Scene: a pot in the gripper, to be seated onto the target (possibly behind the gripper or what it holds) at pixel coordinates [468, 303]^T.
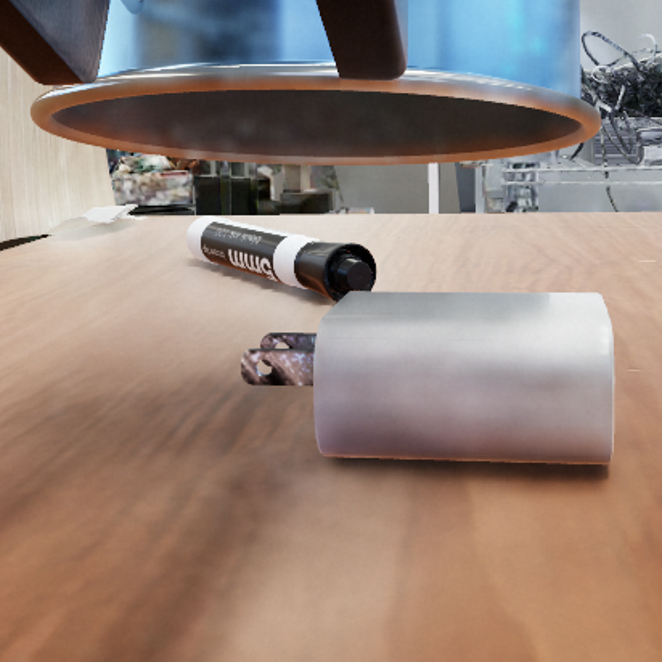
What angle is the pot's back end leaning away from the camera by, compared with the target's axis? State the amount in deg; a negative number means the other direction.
9
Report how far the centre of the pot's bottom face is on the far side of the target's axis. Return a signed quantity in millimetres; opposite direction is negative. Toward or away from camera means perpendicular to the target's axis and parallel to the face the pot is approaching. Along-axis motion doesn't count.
7.7
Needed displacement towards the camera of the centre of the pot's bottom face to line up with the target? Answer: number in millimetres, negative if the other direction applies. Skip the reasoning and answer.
7.7
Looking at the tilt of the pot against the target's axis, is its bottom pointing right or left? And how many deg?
1° left
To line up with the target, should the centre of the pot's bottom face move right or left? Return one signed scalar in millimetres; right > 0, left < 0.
25.0
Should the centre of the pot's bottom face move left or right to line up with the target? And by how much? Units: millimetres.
25.0 mm right
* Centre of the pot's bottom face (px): [322, 137]
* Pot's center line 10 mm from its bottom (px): [323, 81]
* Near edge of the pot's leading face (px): [297, 87]
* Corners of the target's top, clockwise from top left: [314, 319], [348, 287], [604, 289], [615, 322]
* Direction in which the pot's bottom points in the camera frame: [0.00, 1.00, -0.05]
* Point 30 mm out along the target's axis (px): [467, 128]
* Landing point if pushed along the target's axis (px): [326, 298]
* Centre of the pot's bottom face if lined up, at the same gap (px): [467, 136]
